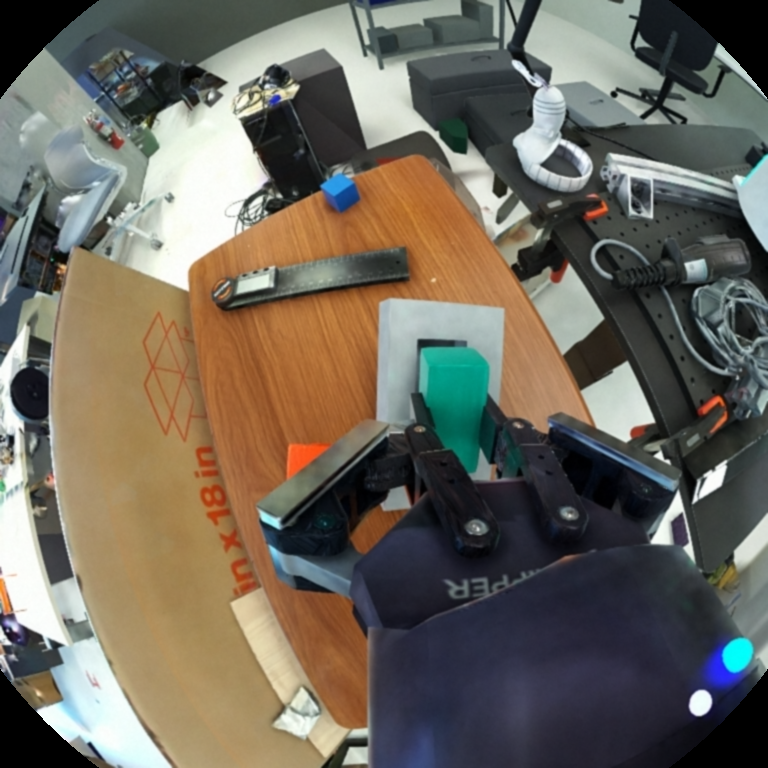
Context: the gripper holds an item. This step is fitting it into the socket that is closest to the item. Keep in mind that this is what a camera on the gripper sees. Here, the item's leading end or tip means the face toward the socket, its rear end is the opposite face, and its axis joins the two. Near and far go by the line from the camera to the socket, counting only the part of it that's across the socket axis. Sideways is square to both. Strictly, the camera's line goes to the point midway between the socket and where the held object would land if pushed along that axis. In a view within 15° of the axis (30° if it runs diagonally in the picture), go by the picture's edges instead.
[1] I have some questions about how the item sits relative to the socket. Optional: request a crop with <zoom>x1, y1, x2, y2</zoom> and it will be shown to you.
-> <zoom>300, 300, 520, 520</zoom>
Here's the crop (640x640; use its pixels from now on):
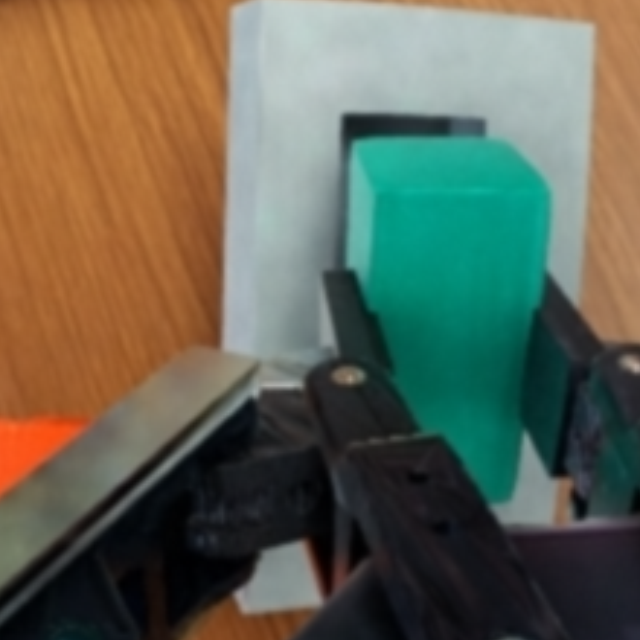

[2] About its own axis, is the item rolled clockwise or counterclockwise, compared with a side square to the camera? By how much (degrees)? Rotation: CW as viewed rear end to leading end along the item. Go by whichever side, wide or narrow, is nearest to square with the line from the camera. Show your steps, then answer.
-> Across its leading end, its midline runs from (344, 290) to (493, 287)
Square to the camera, that would run from (349, 318) to (489, 258)
So it's rolled about 24° clockwise
Final answer: 24° clockwise

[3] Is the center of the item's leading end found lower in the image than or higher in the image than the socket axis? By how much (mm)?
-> 2.2 mm lower

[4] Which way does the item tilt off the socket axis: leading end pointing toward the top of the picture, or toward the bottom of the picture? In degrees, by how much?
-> 17° up

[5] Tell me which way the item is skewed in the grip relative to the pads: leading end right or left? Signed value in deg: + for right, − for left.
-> 0

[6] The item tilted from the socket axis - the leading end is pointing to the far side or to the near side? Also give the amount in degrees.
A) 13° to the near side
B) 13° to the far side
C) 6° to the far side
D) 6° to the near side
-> C

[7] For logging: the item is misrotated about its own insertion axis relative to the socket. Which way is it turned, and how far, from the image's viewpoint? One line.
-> counterclockwise 4 degrees

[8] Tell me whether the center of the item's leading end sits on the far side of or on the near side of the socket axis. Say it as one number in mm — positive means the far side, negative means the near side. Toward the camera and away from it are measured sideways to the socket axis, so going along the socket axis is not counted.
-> -2.1

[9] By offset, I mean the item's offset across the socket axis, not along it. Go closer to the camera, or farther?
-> Farther.
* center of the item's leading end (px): (419, 289)
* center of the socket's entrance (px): (408, 271)
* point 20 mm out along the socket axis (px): (451, 290)
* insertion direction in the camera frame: [-0.23, -0.15, 0.96]
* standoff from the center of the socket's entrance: 12.2 mm
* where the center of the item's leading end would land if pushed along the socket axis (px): (395, 277)
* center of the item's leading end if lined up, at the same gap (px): (433, 282)
